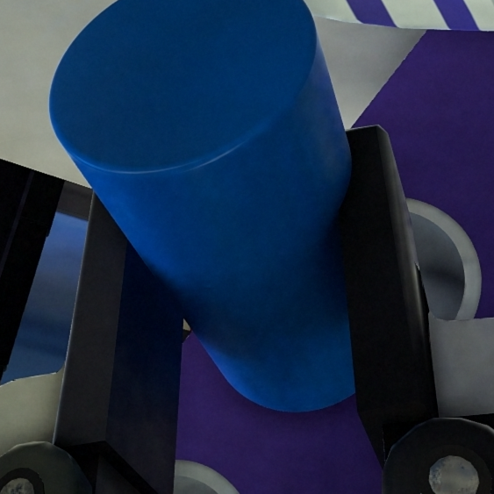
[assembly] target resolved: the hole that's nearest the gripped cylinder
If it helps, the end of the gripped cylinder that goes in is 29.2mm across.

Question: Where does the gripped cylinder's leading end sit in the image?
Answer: (300, 323)
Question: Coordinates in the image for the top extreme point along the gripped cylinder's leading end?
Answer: (295, 245)
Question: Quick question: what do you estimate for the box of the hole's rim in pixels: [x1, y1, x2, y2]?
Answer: [298, 209, 464, 366]
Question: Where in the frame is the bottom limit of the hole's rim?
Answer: (389, 365)
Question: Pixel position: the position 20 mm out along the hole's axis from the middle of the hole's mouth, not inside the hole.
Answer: (340, 232)
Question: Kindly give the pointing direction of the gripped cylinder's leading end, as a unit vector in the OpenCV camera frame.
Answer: [0.31, 0.60, 0.73]
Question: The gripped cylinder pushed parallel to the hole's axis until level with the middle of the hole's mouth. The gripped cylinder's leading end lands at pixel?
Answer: (335, 358)
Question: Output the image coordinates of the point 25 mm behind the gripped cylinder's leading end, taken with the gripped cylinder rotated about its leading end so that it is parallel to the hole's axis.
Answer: (232, 255)
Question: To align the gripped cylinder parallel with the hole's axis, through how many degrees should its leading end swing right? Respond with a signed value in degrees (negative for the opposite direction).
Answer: 9
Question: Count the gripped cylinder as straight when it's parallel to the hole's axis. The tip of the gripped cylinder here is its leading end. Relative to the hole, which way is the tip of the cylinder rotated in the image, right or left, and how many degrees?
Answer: Left, 9 degrees
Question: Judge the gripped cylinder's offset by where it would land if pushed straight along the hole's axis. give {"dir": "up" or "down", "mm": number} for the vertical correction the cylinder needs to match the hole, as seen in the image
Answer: {"dir": "up", "mm": 12.0}
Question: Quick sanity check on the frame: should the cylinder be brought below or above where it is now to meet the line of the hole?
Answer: Above
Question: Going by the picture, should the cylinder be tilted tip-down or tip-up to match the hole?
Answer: tip-up
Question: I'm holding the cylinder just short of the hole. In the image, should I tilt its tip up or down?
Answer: Up
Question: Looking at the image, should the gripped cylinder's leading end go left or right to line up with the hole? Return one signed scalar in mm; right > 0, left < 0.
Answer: 9.1
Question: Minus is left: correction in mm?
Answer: 9.1 mm
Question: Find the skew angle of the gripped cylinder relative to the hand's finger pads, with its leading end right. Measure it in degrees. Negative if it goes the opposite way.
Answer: 0
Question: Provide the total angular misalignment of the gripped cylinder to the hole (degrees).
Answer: 10
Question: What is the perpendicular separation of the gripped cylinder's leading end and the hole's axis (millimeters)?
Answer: 15.1
